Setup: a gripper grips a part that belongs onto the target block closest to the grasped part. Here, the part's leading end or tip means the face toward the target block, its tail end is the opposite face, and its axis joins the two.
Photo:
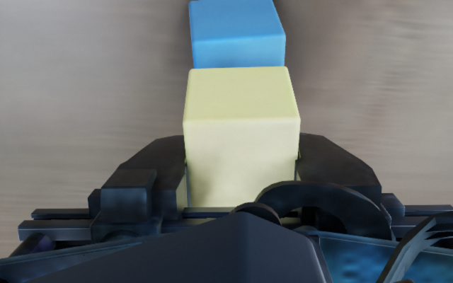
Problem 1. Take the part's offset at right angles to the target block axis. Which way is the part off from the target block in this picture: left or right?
left
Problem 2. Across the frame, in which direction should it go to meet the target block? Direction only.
right
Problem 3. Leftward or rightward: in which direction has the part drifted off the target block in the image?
Leftward
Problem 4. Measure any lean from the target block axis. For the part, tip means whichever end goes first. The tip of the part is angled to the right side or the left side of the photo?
It is angled to the right side.
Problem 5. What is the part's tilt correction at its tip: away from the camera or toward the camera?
The tip needs 7° toward the camera.
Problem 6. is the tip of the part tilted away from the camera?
yes
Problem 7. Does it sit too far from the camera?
Yes.
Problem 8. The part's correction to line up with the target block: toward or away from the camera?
Toward
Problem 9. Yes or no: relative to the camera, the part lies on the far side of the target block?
Yes
